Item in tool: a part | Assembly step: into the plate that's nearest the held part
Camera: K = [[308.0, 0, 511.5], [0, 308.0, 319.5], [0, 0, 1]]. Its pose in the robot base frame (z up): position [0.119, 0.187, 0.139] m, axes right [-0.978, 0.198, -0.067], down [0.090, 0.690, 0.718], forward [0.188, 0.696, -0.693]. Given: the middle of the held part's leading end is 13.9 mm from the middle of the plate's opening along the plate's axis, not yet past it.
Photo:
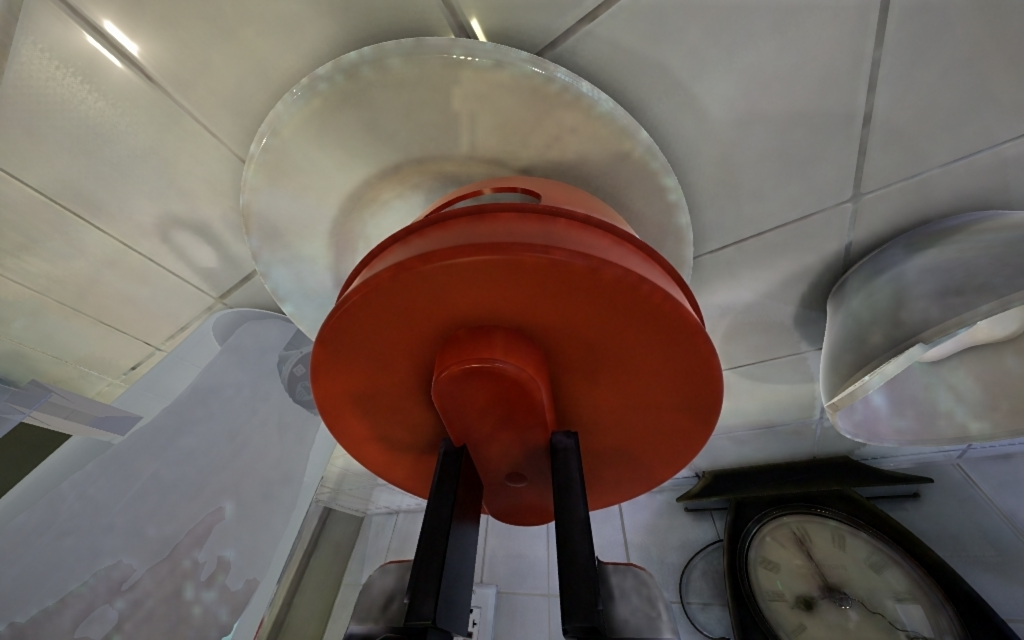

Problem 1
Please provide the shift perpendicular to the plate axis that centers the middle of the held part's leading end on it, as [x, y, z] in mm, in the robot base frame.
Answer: [26.8, 6.1, 0.0]

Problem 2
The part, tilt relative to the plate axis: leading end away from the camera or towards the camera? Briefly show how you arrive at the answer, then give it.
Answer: If it were straight, the part would be seen about 45° from end-on
It's seen about 35° from end-on
Its back end leans 45 - 35 = 10° towards the camera, so its leading end points away from the camera
So: away

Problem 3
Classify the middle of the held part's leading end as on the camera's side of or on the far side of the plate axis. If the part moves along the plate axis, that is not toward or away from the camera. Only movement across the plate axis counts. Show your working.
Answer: Leading end at (518, 315), plate at (471, 309)
Gap along the axis ≈ 13.9 mm
Pushed straight in, it lands at (519, 295)
Its miss has a component of 21.5 px towards the camera
Scale that way ≈ 1.43 px/mm
Offset = 21.5 / 1.43 = 15.0 mm
So: camera's side

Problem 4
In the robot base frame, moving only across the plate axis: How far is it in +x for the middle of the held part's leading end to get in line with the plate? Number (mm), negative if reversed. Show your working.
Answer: Move right ≈ -23.1 mm, along [-0.94, 0.34, 0.00]
Move away from the camera ≈ 15.0 mm, along [0.34, 0.94, 0.00]
x: -23.1 × -0.94 + 15.0 × 0.34 = 26.8 mm
So: 26.8

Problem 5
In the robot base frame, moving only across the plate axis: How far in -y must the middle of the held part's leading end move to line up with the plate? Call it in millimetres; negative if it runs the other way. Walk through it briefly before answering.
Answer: Move right ≈ -23.1 mm, along [-0.94, 0.34, 0.00]
Move away from the camera ≈ 15.0 mm, along [0.34, 0.94, 0.00]
y: -23.1 × 0.34 + 15.0 × 0.94 = 6.2 mm
So: -6.2

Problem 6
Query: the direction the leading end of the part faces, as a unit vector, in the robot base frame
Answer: [0.05, 0.18, -0.98]

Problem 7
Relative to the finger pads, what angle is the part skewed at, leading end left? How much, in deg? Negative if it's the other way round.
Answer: -1
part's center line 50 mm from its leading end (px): (512, 402)
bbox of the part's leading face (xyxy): [388, 176, 653, 400]
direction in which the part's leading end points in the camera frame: [0.05, -0.58, 0.81]
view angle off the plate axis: 45°
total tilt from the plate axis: 11°
